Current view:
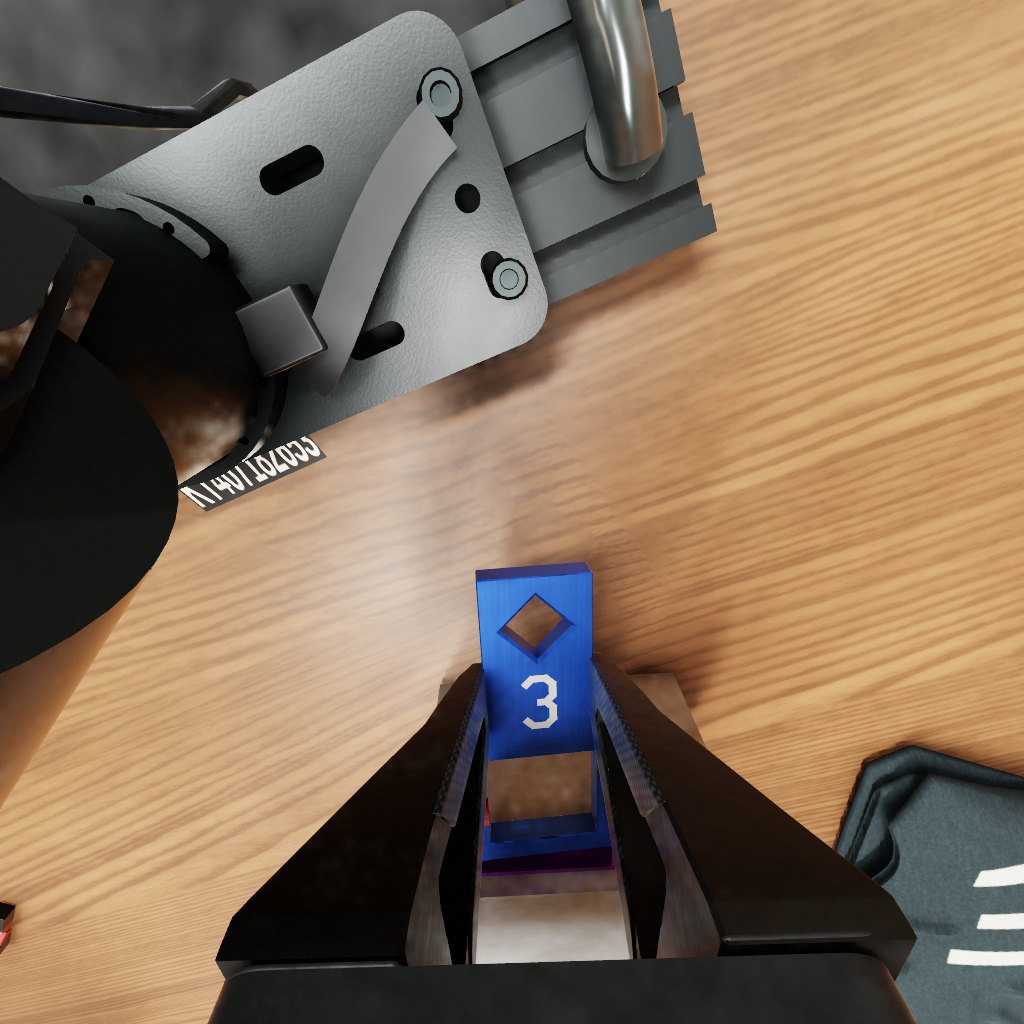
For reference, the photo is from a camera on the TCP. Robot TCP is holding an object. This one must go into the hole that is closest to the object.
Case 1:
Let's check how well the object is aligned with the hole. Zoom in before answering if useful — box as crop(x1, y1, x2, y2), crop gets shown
crop(310, 520, 780, 990)
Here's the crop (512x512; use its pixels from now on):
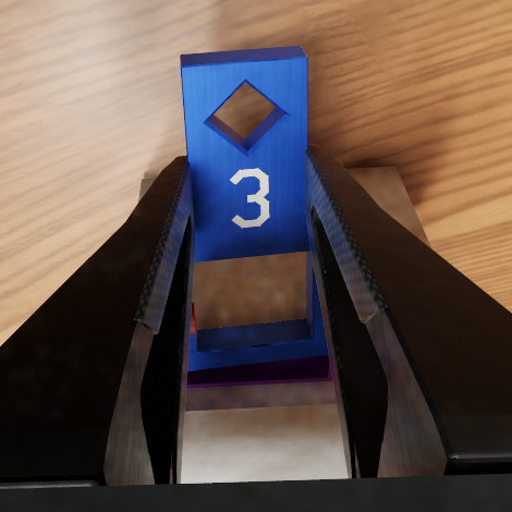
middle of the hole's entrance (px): [253, 365]
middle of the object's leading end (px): [254, 352]
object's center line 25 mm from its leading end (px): [251, 276]
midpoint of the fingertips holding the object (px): [247, 177]
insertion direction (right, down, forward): [0.04, 0.91, 0.42]
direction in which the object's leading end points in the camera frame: [0.05, 0.96, 0.29]
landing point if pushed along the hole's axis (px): [254, 363]
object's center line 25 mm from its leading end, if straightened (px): [252, 288]
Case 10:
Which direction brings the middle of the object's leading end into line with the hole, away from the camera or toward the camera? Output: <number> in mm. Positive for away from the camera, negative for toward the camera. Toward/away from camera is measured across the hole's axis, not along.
-0.5
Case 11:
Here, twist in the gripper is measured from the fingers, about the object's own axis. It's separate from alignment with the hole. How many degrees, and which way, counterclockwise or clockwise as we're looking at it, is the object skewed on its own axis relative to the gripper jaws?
5 degrees counterclockwise
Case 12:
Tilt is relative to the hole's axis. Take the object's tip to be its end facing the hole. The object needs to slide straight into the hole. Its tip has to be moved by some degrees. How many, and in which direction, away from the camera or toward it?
8 degrees, away from the camera.
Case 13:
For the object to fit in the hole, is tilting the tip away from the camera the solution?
Yes
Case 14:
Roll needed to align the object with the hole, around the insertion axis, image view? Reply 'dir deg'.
cw 4
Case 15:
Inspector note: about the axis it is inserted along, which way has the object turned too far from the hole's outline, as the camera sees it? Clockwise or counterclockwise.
counterclockwise
